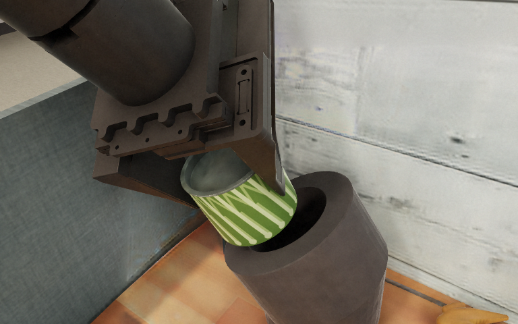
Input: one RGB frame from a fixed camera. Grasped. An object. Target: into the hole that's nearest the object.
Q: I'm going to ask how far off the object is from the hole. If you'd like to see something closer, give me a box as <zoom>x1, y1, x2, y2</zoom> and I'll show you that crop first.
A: <zoom>150, 104, 370, 324</zoom>
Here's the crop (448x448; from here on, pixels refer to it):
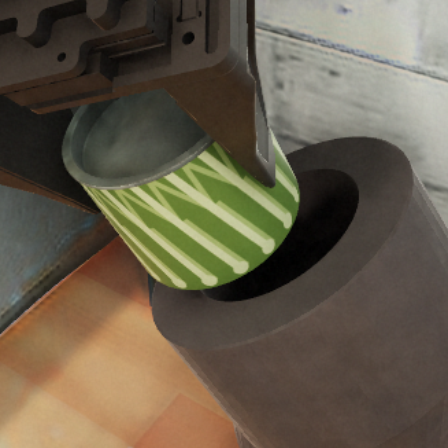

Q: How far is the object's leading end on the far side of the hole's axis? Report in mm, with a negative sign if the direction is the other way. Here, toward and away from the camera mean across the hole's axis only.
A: 9.2

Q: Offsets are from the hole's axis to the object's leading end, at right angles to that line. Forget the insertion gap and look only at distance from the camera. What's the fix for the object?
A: Move it toward the camera.

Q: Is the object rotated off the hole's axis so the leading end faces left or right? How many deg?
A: left, 3°

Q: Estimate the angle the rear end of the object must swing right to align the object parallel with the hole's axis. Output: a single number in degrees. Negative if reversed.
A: -3

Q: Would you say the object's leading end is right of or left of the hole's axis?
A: left

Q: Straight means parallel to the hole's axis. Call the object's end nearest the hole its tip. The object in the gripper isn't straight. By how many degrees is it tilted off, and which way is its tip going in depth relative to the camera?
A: 16°, tip away from the camera

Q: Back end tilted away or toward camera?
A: toward
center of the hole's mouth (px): [274, 230]
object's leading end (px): [217, 216]
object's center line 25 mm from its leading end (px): [189, 172]
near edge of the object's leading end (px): [252, 271]
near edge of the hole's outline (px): [306, 271]
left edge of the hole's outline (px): [198, 286]
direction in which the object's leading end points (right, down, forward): [0.40, 0.70, 0.59]
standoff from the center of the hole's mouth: 14.0 mm
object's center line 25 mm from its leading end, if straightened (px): [180, 166]
